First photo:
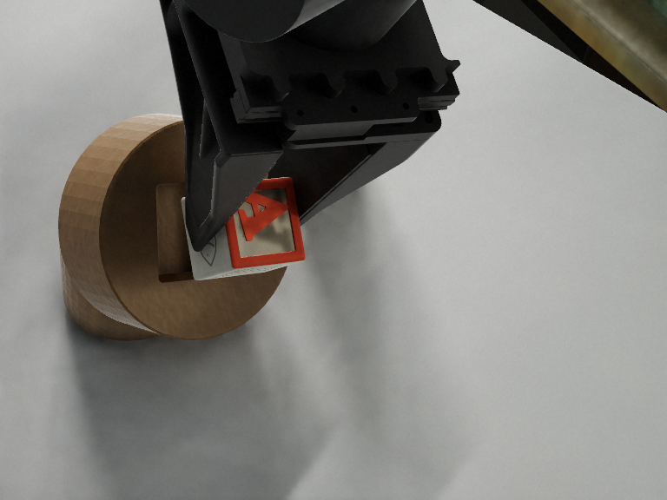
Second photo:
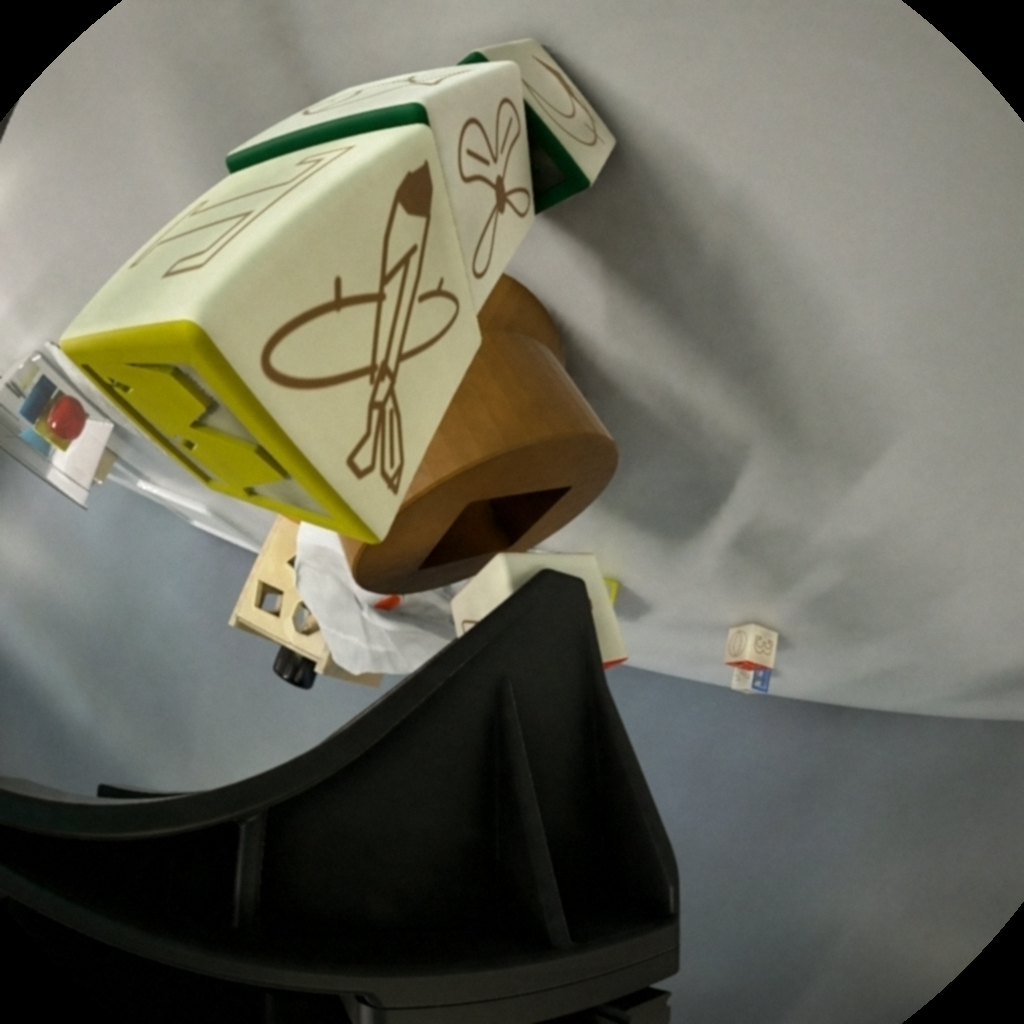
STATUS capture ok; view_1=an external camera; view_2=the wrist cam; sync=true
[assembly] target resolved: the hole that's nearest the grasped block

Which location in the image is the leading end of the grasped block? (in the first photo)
(222, 235)
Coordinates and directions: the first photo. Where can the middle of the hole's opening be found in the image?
(200, 230)
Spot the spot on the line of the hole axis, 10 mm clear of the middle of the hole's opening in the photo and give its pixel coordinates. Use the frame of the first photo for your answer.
(214, 232)
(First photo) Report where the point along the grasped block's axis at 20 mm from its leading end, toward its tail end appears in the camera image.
(249, 227)
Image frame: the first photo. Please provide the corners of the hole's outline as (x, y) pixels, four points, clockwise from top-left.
(155, 184), (242, 177), (244, 274), (158, 283)
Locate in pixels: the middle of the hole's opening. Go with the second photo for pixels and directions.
(493, 529)
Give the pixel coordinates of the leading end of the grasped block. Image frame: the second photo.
(520, 576)
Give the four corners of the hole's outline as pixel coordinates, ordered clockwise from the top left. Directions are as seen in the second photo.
(468, 501), (574, 485), (511, 547), (416, 571)
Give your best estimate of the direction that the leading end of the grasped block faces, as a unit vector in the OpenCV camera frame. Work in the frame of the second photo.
[-0.24, -0.84, 0.48]
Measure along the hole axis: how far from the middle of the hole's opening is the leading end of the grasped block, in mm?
16 mm
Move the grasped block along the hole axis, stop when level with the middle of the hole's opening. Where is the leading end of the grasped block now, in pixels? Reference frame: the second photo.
(495, 528)
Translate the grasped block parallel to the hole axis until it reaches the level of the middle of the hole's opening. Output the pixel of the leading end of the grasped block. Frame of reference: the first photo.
(201, 231)
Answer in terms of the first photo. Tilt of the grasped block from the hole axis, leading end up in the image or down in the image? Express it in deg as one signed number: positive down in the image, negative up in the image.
+14
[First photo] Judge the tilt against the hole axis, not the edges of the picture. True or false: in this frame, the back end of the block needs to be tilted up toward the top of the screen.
False
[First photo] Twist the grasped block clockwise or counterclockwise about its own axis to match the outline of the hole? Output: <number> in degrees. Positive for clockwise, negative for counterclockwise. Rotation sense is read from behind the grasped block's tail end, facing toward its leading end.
+1
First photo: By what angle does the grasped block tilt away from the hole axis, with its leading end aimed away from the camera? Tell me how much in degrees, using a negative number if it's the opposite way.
+4
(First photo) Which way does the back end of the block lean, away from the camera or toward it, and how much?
Toward the camera, 4 degrees.
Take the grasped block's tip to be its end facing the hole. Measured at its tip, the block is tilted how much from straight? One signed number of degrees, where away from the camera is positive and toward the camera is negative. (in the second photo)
+9°
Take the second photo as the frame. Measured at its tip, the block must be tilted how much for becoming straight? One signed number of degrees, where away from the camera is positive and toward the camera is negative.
-9°
